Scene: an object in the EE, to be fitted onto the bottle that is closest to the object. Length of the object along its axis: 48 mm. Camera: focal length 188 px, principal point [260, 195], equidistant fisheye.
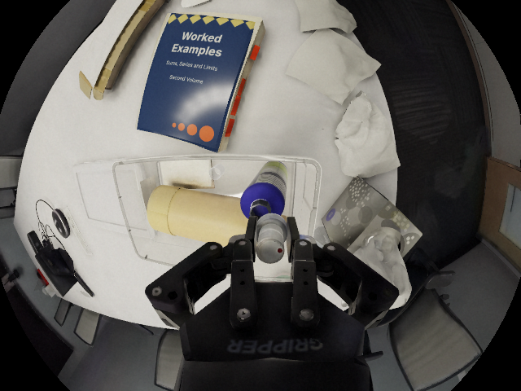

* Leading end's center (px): [271, 228]
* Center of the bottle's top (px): [259, 213]
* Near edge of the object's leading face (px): [273, 213]
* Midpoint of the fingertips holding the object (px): [271, 225]
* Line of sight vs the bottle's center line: 27.3°
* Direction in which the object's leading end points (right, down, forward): [0.04, -0.16, 0.99]
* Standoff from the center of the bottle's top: 29.5 mm
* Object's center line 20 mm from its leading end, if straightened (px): [270, 241]
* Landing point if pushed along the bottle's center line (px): [272, 213]
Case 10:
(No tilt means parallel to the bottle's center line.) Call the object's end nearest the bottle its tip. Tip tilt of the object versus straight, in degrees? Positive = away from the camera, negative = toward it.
+12.5°
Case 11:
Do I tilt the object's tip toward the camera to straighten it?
Yes.
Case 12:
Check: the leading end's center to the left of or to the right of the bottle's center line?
Right
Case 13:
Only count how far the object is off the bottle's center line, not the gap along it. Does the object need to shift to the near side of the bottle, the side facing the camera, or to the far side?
far
